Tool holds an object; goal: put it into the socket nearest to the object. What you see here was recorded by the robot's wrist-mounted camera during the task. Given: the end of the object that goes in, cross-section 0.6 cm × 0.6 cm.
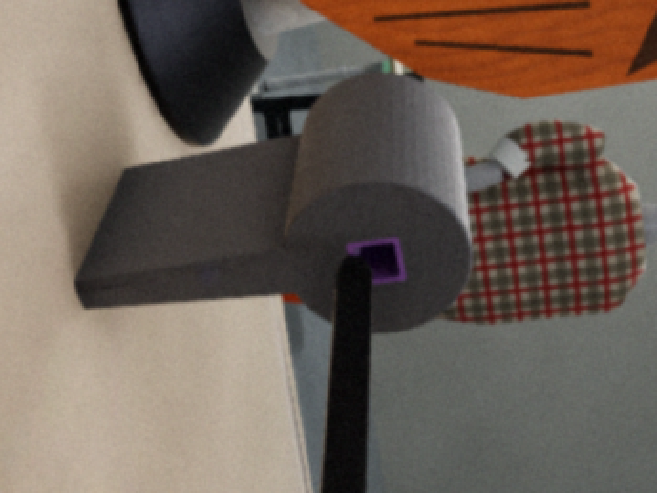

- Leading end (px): [354, 260]
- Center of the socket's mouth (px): [376, 262]
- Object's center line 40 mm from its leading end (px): [345, 428]
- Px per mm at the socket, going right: 5.6
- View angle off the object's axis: 37°
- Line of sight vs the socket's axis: 36°
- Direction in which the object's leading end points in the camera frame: [0.10, -0.59, 0.80]
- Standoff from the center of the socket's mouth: 2.1 mm
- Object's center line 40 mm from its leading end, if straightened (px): [345, 423]
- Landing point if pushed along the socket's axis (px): [355, 254]
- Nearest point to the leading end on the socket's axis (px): [376, 269]
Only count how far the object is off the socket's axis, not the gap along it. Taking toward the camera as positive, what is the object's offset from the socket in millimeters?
1.5 mm
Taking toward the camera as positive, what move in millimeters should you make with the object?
-1.5 mm
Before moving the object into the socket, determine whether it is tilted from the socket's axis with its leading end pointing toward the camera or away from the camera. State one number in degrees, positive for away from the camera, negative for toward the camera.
-1
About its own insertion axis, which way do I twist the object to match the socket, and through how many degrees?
Counterclockwise, through 16 degrees.
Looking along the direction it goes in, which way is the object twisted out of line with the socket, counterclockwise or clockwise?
It's twisted 16° clockwise out of line.
